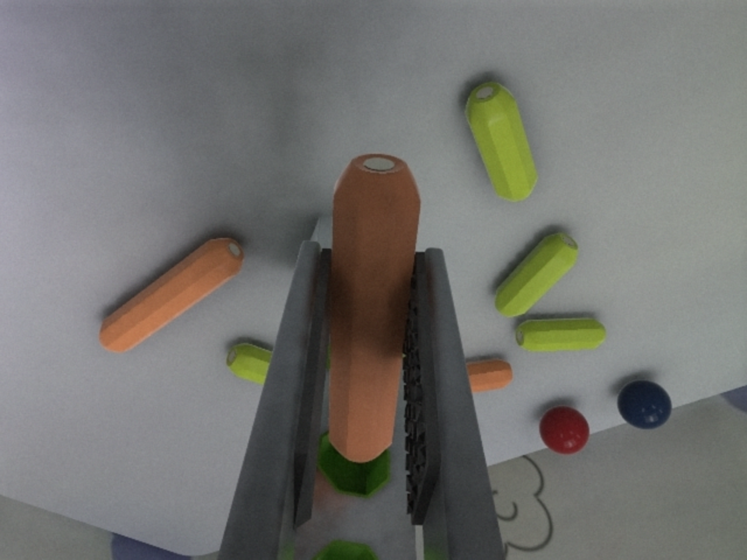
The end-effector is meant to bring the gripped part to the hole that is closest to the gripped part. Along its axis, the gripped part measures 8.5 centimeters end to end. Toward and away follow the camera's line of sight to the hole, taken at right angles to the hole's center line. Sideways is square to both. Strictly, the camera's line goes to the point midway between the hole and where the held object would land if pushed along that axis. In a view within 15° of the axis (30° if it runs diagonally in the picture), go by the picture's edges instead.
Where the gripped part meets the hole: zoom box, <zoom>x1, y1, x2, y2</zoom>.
<zoom>240, 260, 540, 560</zoom>
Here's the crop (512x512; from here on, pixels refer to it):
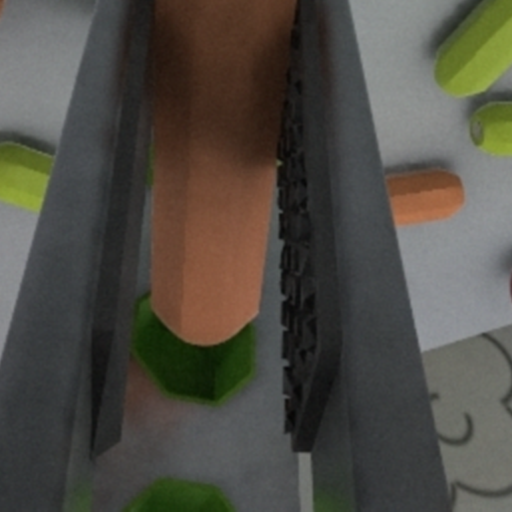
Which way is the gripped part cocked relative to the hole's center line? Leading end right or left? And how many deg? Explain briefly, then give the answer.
Leading end at (203, 317)
50 mm back along its center line: (220, 77)
If it were straight, that would be at (335, 136)
The difference has a component of 128.5 px left
At about 7.58 px/mm, that's 128.5 / 7.58 = 17.0 mm
Its tail end leans asin(17.0 / 50) = 20° that way, so its leading end points right
Answer: right, 20 degrees
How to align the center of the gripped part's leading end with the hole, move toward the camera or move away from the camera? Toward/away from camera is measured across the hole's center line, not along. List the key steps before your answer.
Leading end at (203, 317), hole at (194, 338)
Gap along the axis ≈ 4.1 mm
Pushed straight in, it lands at (194, 329)
Its miss has a component of 6.8 px away from the camera
Scale that way ≈ 5.18 px/mm
Offset = 6.8 / 5.18 = 1.3 mm
Answer: toward
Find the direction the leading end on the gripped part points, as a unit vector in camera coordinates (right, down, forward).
[-0.06, 0.82, 0.57]
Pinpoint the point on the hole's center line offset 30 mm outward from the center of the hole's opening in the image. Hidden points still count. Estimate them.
(264, 244)
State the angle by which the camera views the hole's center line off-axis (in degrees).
33 degrees
